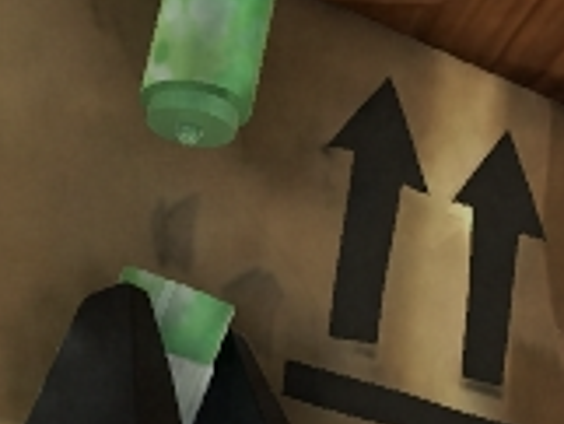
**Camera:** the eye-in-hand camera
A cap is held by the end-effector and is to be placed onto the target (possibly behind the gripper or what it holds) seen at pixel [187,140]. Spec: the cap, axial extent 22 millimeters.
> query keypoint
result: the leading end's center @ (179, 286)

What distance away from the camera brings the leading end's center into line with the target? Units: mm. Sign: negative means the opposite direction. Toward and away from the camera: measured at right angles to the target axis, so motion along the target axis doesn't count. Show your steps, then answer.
Leading end at (179, 286), target at (187, 140)
Gap along the axis ≈ 23.8 mm
Pushed straight on, it lands at (207, 148)
Its miss has a component of 3.9 px away from the camera
Scale that way ≈ 2.46 px/mm
Offset = 3.9 / 2.46 = 1.6 mm
=> -1.6

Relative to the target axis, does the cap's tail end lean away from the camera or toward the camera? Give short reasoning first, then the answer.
If it were straight, the cap would be seen about 76° from end-on
It's seen about 87° from end-on
Its tail end leans 87 - 76 = 11° away from the camera, so its leading end points toward the camera
=> away

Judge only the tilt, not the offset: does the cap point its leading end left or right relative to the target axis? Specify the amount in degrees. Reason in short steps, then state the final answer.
Leading end at (179, 286)
10 mm back along its center line: (156, 345)
If it were straight, that would be at (166, 347)
The difference has a component of 10.8 px left
At about 6.46 px/mm, that's 10.8 / 6.46 = 1.7 mm
Its tail end leans asin(1.7 / 10) = 10° that way, so its leading end points right
=> 10° right
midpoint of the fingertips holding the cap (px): (176, 314)
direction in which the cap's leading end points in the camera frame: [0.37, -0.93, 0.06]
